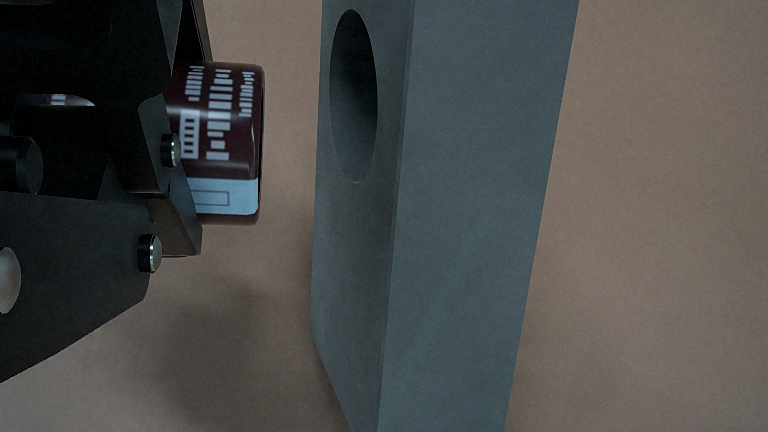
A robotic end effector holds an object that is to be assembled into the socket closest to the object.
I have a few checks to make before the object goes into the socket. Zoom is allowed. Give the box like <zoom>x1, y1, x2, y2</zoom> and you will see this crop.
<zoom>80, 0, 510, 430</zoom>
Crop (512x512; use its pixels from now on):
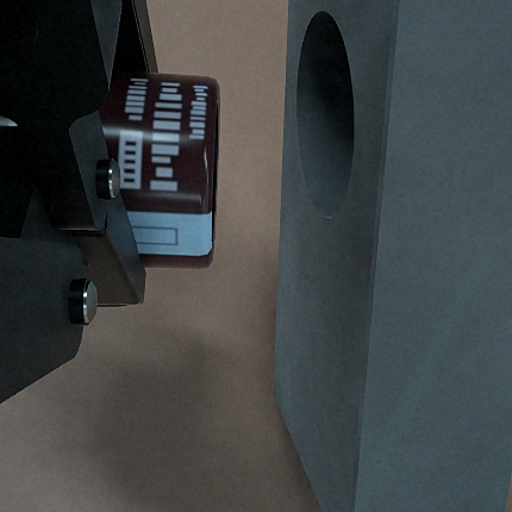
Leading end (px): (216, 174)
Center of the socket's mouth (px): (322, 116)
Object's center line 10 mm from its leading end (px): (154, 171)
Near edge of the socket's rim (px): (354, 112)
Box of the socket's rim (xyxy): [296, 10, 354, 218]
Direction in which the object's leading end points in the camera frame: [0.99, 0.04, 0.13]
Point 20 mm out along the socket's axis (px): (210, 119)
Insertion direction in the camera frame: [0.95, -0.07, 0.31]
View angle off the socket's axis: 74°
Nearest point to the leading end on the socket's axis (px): (206, 119)
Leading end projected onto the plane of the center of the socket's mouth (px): (335, 169)
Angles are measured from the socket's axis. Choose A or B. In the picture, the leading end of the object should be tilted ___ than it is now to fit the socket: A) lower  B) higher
B
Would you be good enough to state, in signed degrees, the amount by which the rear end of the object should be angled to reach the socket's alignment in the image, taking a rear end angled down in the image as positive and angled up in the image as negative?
+5°
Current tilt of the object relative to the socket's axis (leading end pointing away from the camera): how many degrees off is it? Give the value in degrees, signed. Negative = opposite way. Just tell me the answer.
-12
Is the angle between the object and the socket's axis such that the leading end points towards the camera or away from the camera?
Towards
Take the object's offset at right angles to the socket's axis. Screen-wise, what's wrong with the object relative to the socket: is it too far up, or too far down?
It's too far down on the screen.
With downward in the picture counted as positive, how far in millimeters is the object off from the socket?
+9.2 mm
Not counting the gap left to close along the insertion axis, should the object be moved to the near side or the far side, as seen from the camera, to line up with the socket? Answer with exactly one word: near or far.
far
